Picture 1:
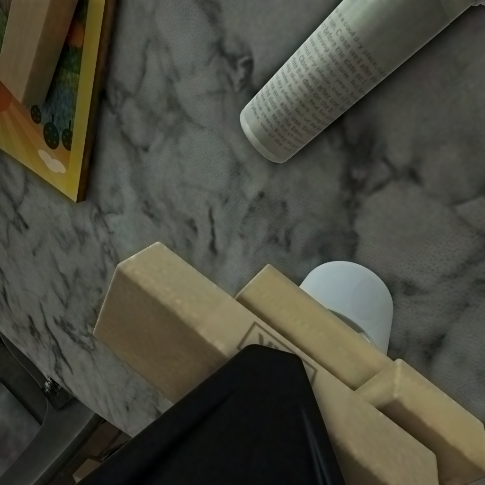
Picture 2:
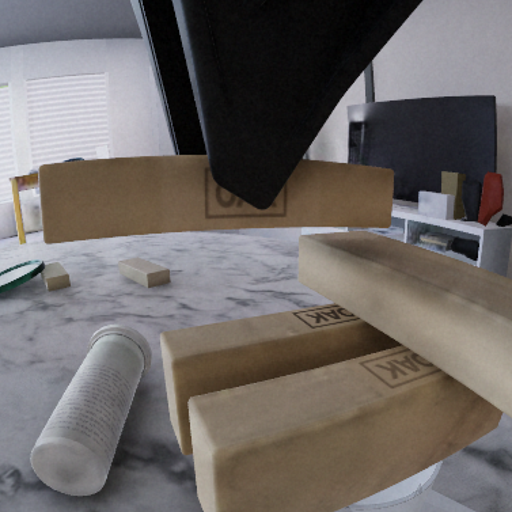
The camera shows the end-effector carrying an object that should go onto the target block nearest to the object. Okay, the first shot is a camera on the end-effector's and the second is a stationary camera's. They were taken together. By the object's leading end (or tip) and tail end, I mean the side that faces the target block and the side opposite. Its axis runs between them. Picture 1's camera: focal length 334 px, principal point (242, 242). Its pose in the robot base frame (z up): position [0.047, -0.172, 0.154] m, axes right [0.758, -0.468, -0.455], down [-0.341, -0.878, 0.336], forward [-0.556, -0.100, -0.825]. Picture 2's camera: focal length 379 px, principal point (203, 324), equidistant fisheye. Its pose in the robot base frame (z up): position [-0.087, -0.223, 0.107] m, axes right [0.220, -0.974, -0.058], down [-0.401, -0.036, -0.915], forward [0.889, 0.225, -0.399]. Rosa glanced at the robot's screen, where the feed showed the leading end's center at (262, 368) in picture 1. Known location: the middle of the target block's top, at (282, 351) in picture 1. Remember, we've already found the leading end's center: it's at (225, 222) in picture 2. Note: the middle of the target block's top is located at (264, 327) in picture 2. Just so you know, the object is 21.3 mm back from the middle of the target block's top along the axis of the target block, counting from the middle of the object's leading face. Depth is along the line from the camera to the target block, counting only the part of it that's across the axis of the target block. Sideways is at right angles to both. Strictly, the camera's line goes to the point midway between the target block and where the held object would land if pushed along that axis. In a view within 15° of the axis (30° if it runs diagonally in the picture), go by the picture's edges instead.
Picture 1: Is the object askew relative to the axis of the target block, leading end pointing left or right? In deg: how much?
Left, 3°

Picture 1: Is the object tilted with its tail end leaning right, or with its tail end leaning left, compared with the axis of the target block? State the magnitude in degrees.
Right, 3°

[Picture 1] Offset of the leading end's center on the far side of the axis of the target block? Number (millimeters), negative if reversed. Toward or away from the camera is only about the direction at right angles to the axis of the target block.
-11.9

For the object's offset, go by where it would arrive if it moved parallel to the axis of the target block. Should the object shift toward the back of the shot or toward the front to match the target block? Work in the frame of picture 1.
Toward the back
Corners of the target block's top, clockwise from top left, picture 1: (238, 291), (356, 388), (326, 411), (219, 319)
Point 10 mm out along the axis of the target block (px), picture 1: (270, 372)
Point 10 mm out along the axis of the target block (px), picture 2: (264, 282)
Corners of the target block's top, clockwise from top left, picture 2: (157, 330), (330, 302), (365, 323), (171, 361)
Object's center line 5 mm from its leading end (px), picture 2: (225, 200)
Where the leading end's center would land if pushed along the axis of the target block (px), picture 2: (229, 311)
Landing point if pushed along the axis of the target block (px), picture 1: (291, 321)

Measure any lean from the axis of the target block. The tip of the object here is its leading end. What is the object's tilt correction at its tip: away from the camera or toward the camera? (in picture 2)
The tip needs 2° away from the camera.

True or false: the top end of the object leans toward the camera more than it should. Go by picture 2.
False

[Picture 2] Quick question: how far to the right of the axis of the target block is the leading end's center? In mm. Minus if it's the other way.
-7.9

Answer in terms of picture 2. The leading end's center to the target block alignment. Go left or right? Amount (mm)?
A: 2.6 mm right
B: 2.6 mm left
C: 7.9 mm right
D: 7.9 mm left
C
